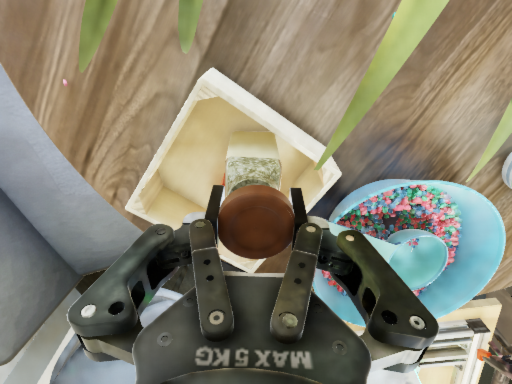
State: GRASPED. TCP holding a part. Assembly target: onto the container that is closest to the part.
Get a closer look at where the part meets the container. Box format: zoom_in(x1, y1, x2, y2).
zoom_in(170, 140, 310, 280)
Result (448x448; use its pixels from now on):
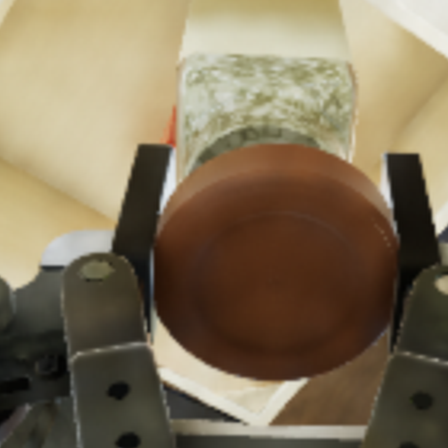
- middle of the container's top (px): [264, 200]
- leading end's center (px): [275, 249]
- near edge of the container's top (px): [264, 121]
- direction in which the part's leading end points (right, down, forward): [0.00, -0.48, 0.88]
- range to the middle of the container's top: 20.9 cm
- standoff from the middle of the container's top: 27.8 mm
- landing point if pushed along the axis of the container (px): [275, 177]
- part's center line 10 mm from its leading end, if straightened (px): [276, 280]
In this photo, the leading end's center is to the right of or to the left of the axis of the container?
right
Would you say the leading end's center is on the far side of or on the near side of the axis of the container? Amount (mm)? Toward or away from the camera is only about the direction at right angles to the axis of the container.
5.7 mm to the near side
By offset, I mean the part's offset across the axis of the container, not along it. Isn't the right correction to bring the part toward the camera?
No
